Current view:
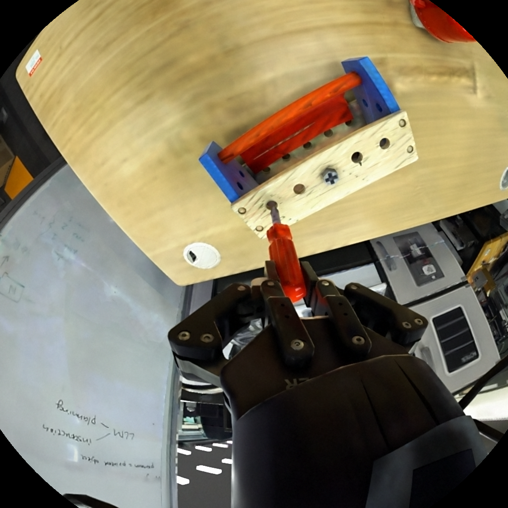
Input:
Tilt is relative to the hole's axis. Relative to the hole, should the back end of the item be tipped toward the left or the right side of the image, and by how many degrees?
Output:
Toward the left side, 2 degrees
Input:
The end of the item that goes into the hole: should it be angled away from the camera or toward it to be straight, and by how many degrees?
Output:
Toward the camera, 7°
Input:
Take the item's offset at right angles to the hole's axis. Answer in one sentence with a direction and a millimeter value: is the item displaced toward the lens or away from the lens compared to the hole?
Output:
It is displaced 3.4 mm toward the lens.
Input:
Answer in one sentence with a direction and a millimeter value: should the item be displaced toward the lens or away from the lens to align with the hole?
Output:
It should be displaced 3.4 mm away from the lens.
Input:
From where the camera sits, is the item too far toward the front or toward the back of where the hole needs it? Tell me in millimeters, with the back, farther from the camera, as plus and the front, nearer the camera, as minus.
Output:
-3.4 mm
